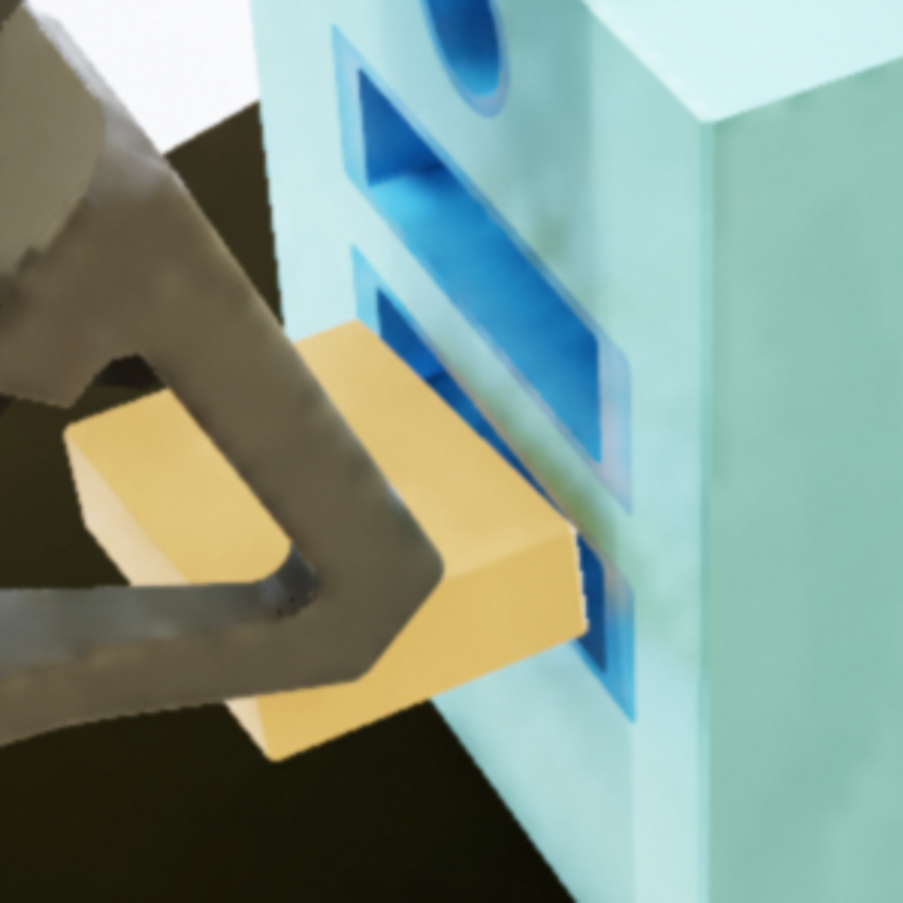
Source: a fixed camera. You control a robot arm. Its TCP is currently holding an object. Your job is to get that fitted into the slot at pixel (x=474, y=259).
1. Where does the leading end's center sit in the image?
(470, 467)

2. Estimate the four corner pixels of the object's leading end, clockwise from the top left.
(358, 314), (577, 526), (591, 635), (376, 416)

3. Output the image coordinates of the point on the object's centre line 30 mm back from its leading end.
(198, 573)

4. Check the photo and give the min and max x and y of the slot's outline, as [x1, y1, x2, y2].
[356, 63, 601, 468]

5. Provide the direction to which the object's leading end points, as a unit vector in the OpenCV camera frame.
[0.89, -0.36, 0.28]

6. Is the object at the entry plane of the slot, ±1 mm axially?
no

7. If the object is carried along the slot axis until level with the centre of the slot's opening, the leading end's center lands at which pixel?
(504, 454)

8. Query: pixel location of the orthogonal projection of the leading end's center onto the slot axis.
(439, 271)

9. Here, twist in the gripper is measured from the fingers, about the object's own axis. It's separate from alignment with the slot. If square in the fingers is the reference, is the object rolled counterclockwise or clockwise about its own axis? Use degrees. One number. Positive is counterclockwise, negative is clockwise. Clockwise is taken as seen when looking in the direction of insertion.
8

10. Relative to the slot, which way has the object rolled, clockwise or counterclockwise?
counterclockwise

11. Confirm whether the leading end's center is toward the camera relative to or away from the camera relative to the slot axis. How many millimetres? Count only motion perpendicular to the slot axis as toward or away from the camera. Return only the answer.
away, 11.3 mm

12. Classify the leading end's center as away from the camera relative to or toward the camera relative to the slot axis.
away
